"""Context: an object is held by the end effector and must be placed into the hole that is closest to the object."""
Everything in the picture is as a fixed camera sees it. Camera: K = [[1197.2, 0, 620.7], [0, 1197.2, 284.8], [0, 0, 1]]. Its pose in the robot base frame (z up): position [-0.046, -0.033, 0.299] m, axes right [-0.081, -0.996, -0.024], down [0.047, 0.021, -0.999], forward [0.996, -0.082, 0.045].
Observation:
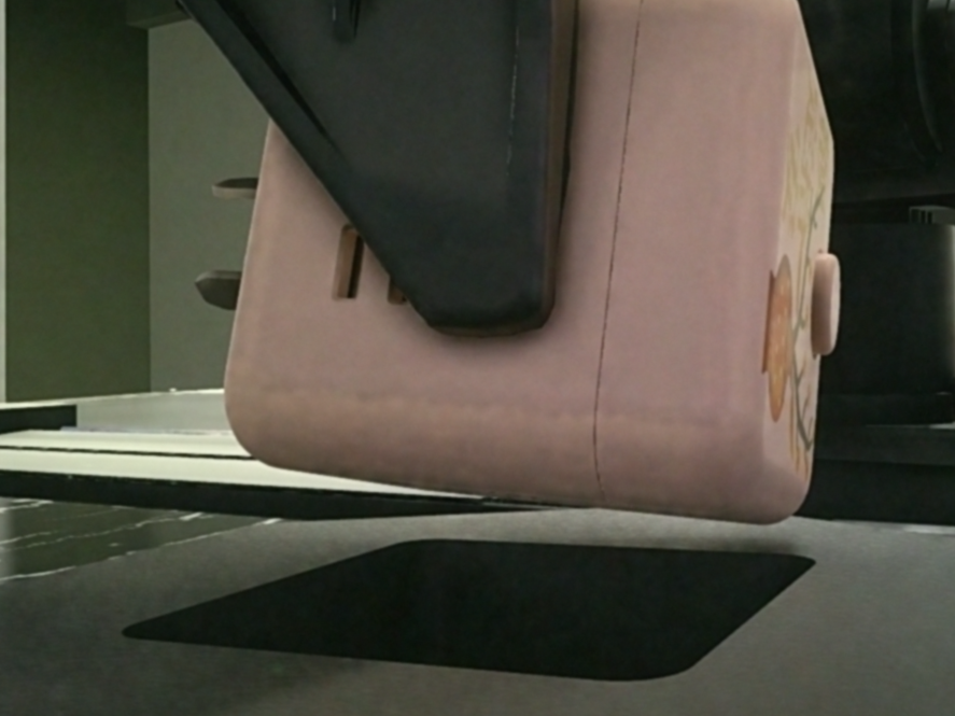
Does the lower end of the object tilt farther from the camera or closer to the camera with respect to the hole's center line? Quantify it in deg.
8° closer
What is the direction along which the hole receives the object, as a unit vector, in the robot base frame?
[0.00, 0.00, -1.00]
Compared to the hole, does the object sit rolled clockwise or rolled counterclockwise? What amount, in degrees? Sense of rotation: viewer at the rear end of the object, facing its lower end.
7° counterclockwise
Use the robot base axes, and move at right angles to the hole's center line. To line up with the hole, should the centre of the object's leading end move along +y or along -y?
+y
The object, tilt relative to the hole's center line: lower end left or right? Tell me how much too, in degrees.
8° left
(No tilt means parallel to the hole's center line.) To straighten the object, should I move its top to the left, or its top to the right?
Top to the left
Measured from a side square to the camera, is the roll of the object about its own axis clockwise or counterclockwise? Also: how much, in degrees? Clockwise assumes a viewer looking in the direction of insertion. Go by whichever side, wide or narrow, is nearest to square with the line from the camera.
19° clockwise
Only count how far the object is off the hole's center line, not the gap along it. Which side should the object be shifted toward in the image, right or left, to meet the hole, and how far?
Left, 4 mm
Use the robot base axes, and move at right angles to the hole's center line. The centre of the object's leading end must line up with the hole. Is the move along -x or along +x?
-x
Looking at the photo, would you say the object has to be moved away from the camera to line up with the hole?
No
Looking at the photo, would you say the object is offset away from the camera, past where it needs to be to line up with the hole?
Yes
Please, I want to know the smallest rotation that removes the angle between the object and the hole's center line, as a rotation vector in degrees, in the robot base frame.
[-8, -8, 0]
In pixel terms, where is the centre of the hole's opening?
(505, 590)
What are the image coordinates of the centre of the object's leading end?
(541, 499)
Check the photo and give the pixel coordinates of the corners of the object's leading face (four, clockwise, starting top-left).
(227, 462), (732, 513), (793, 529), (416, 490)
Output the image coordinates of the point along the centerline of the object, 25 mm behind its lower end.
(565, 295)
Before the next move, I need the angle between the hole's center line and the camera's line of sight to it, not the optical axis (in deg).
78
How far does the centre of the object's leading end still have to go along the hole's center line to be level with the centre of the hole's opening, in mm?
9 mm
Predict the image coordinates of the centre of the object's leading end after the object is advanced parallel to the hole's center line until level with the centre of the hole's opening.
(542, 572)
